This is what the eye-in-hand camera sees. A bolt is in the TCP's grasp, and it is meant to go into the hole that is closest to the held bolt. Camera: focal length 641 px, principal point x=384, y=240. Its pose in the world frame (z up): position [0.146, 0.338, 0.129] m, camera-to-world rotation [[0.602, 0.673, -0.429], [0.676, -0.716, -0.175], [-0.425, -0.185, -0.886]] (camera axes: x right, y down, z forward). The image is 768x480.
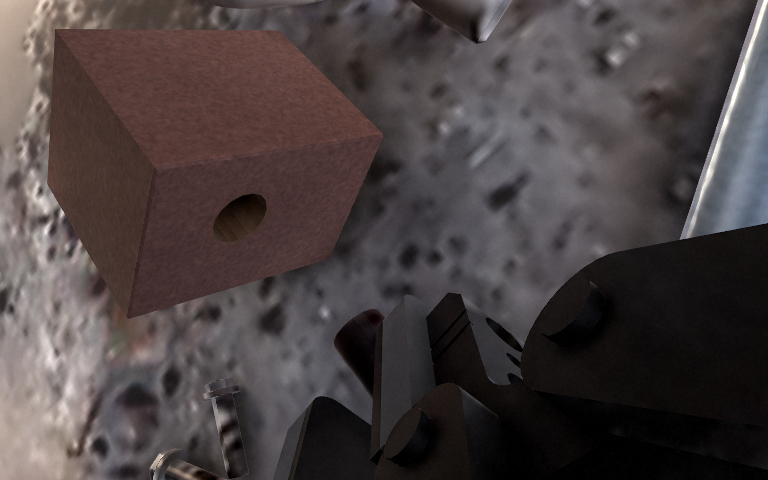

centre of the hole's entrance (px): x=240, y=218
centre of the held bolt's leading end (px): x=356, y=327
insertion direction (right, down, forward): [-0.60, -0.67, 0.43]
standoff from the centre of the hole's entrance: 29.3 mm
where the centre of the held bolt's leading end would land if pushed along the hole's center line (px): x=267, y=216
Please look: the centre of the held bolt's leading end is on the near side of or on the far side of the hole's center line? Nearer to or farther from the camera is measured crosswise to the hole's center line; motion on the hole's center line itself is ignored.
far side
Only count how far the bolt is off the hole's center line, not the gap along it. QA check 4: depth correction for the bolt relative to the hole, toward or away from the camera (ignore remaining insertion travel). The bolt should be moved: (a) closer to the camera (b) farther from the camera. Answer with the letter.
a
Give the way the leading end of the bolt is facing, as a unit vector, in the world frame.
[-1.00, 0.02, 0.01]
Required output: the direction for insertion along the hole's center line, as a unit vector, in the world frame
[-1.00, 0.00, 0.00]
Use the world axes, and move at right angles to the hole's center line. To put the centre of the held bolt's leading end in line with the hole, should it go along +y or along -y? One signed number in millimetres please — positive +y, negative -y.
-2.3
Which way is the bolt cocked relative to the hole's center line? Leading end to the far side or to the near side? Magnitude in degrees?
near side, 0.8 degrees
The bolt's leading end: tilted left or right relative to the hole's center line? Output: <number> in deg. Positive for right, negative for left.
0.9
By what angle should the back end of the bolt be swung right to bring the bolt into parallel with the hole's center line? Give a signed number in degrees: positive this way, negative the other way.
0.9
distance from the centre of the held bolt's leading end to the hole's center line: 6.2 mm
